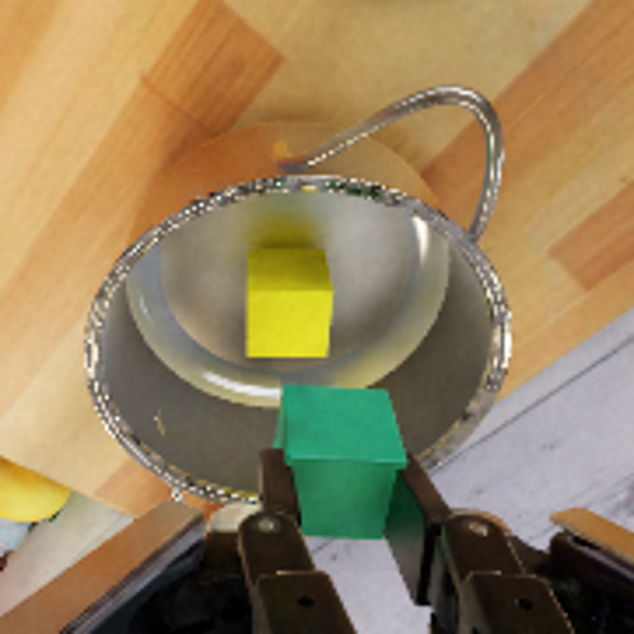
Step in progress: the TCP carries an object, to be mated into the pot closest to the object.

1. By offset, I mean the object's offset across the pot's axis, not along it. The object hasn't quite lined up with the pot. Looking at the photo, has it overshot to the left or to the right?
It has overshot to the right.
